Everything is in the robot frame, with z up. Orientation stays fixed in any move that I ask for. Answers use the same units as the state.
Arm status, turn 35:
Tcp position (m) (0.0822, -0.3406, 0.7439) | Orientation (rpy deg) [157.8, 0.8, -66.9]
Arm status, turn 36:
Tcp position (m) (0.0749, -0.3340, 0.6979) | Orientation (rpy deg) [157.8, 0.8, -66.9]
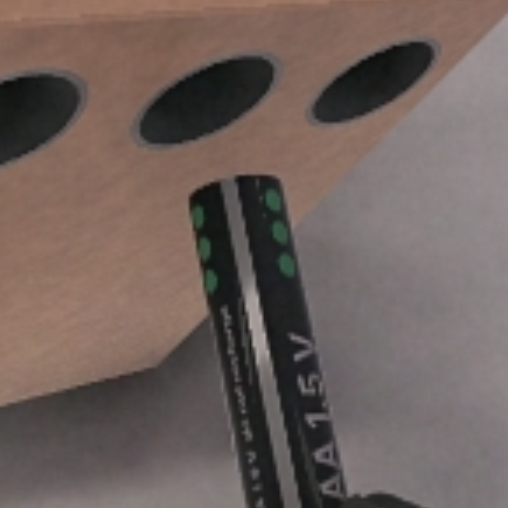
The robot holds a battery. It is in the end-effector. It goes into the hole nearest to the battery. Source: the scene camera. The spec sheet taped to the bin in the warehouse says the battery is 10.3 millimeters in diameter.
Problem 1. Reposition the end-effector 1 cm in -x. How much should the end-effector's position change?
(-0.0100, 0.0000, 0.0000)

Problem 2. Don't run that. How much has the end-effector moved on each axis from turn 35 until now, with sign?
(-0.0073, 0.0066, -0.0460)
